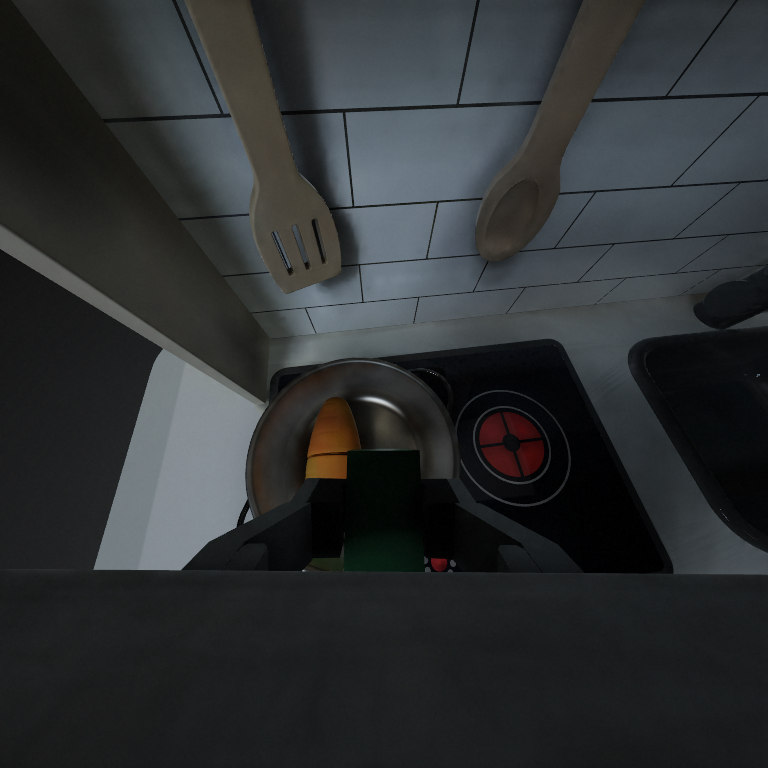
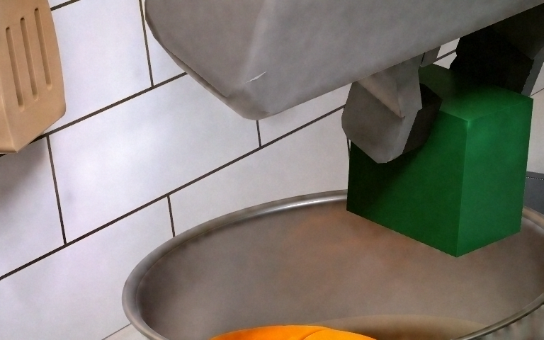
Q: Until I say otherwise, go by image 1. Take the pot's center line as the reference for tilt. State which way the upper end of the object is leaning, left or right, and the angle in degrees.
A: Right, 5 degrees
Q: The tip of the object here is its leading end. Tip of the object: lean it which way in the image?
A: Right
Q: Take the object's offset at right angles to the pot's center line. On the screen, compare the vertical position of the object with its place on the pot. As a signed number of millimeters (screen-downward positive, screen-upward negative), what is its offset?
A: +20.5 mm
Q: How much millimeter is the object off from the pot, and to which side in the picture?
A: 13.9 mm to the right
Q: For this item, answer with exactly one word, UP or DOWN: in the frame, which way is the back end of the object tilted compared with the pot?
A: DOWN
